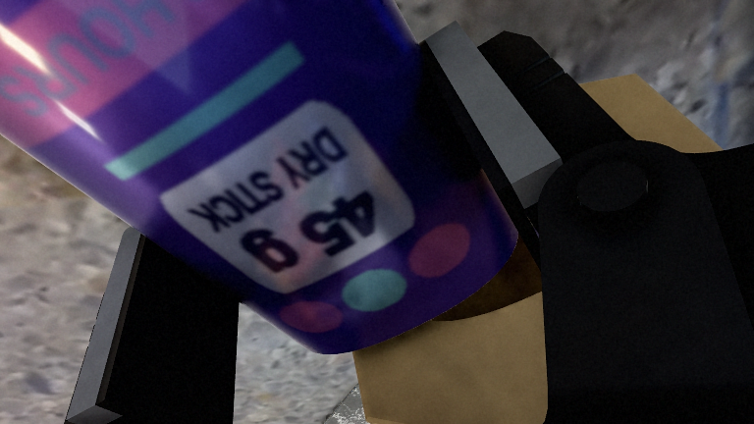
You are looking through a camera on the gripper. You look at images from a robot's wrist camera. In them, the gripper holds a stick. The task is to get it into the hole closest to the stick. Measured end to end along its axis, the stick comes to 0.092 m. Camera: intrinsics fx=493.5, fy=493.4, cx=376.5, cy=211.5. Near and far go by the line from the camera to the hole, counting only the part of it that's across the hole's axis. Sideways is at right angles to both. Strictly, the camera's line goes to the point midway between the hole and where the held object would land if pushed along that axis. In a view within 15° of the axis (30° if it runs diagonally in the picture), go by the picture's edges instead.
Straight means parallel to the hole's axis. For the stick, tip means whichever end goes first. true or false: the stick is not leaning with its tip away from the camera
true
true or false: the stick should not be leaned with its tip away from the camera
false
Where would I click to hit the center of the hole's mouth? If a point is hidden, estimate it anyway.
(509, 233)
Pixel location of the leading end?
(398, 272)
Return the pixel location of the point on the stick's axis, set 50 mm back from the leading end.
(236, 98)
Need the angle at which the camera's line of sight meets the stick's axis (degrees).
42.8°
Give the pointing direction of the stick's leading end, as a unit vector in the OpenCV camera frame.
[0.49, 0.58, 0.65]
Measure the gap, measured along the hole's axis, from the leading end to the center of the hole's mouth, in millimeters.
4 mm
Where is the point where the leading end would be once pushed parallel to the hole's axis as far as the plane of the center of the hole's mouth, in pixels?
(406, 280)
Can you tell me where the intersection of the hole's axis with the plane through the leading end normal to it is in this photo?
(504, 223)
